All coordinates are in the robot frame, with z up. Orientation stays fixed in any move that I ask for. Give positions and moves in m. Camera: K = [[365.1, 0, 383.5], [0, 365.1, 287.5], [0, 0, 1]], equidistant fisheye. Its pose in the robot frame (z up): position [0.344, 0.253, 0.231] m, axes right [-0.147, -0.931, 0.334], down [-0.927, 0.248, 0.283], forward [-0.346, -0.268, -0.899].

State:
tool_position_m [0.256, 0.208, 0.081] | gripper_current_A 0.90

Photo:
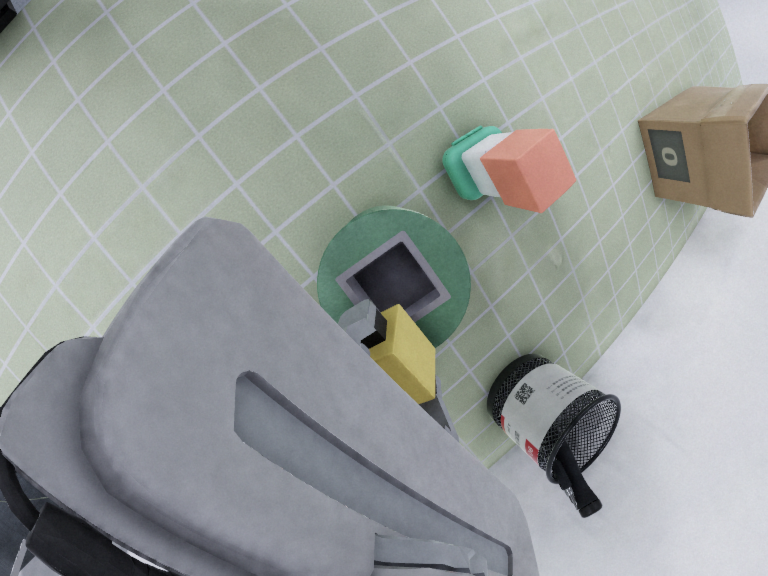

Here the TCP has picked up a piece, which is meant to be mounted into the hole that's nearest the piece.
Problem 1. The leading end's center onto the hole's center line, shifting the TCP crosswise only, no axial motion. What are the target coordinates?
[0.280, 0.202, 0.080]
